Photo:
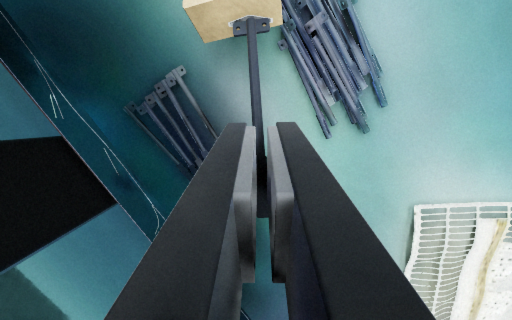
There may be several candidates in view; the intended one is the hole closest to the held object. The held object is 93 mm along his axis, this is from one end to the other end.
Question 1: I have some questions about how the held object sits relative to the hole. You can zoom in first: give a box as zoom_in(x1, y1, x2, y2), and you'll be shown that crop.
zoom_in(140, 0, 340, 200)
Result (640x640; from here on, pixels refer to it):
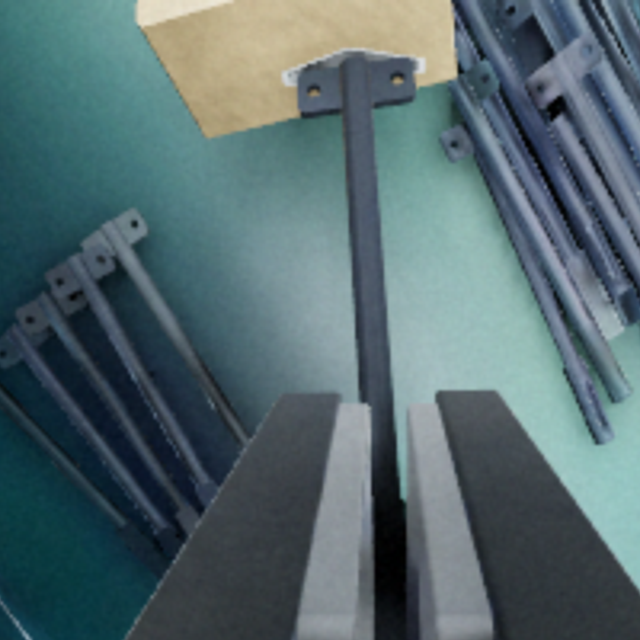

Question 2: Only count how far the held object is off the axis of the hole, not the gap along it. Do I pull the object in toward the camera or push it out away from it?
Push it out away from the camera, 3.6 mm.

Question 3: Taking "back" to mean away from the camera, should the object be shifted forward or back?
back

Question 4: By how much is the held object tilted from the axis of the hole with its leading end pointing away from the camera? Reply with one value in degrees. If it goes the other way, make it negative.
-1

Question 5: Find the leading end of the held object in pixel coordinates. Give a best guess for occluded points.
(353,65)

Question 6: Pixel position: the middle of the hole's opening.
(352,68)

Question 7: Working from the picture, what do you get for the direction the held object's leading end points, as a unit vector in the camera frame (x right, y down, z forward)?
[-0.06, -0.98, 0.18]

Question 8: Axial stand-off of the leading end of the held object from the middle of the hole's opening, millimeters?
3.6 mm

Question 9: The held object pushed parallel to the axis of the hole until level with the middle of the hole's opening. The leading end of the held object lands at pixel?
(352,46)

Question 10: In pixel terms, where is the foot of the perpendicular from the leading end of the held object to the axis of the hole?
(353,87)
